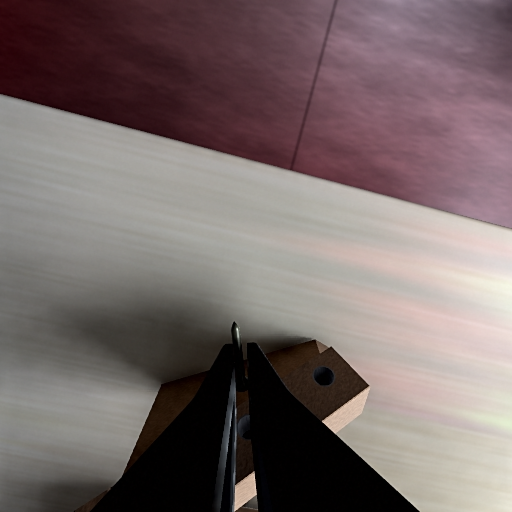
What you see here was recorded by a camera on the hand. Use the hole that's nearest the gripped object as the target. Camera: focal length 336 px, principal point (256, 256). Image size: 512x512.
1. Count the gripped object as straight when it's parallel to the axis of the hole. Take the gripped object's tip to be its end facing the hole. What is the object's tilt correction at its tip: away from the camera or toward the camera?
The tip needs 16.1° away from the camera.
